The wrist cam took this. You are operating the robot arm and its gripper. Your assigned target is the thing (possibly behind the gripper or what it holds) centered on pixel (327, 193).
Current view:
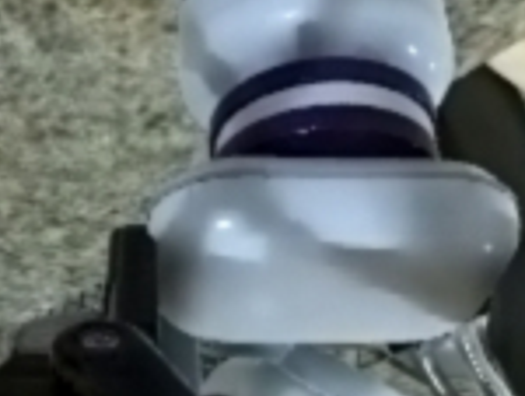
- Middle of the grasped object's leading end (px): (325, 207)
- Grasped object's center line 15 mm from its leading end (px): (331, 288)
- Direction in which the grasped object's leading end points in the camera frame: [0.02, -0.83, 0.55]
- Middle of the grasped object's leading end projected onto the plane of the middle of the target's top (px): (325, 201)
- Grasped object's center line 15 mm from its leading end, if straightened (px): (333, 289)

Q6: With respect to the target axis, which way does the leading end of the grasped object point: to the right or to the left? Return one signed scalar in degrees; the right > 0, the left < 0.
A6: +1
